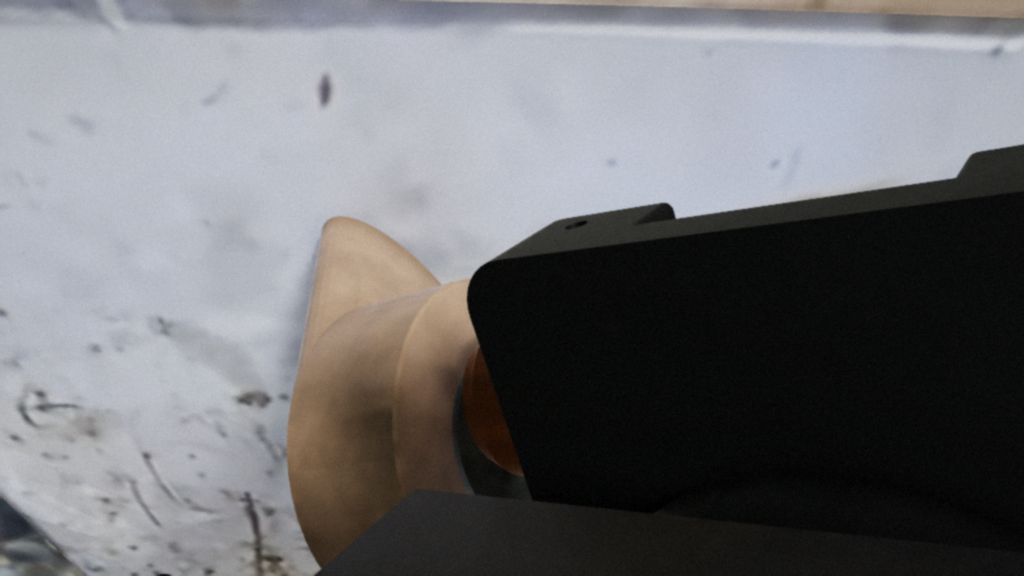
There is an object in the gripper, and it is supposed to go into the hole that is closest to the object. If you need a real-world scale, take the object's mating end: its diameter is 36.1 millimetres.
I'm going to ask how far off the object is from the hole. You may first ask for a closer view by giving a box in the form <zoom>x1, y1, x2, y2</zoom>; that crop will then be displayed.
<zoom>190, 120, 620, 550</zoom>
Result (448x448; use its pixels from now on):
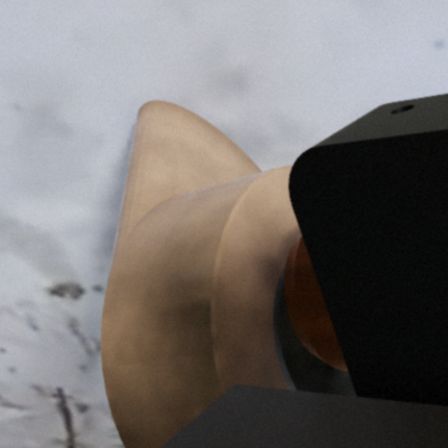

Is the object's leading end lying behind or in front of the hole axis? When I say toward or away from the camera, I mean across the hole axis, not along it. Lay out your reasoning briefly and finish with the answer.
Leading end at [323, 292], hole at [326, 332]
Gap along the axis ≈ 8.9 mm
Pushed straight in, it lands at [292, 298]
Its miss has a component of 28.3 px toward the viewer
Scale that way ≈ 2.31 px/mm
Offset = 28.3 / 2.31 = 12.3 mm
Answer: In front

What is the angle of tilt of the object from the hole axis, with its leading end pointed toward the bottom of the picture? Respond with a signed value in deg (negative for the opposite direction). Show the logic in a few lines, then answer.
Leading end at [323, 292]
10 mm back along its center line: [359, 287]
If it were straight, that would be at [359, 286]
The difference has a component of 1.0 px toward the bottom of the picture
At about 4.44 px/mm, that's 1.0 / 4.44 = 0.2 mm
Its rear end leans asin(0.2 / 10) = 1° that way, so its leading end points toward the top of the picture
Answer: -1

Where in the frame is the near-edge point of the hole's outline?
[280, 341]

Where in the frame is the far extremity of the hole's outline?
[366, 324]

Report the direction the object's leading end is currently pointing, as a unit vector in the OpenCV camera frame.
[-0.83, 0.19, 0.53]

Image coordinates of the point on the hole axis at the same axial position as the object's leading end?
[356, 327]
